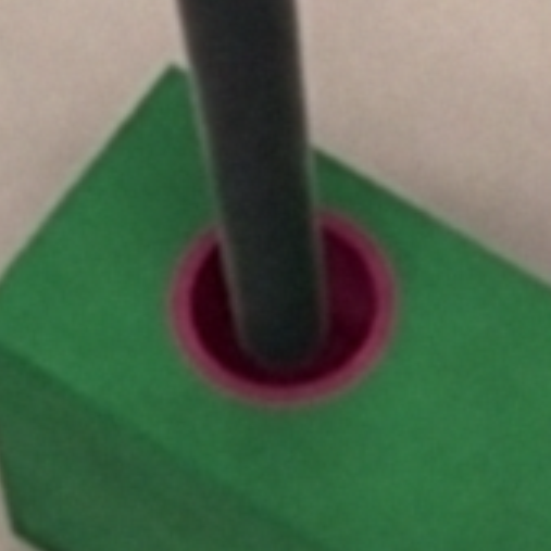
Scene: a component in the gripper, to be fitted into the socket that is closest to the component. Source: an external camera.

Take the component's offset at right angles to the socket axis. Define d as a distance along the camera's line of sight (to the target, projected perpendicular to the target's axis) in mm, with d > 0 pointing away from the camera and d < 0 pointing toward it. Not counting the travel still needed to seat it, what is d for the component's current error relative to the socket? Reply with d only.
-2.9
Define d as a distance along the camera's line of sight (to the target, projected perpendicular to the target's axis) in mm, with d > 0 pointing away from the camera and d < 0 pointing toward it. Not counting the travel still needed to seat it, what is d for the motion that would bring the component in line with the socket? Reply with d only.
2.9
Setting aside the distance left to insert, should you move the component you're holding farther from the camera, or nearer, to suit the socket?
Farther
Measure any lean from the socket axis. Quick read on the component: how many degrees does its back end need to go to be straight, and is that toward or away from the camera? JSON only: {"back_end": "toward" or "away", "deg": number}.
{"back_end": "toward", "deg": 5}
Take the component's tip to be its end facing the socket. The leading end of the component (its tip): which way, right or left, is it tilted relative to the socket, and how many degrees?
Right, 2°
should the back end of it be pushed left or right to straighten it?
right
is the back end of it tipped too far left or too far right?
left
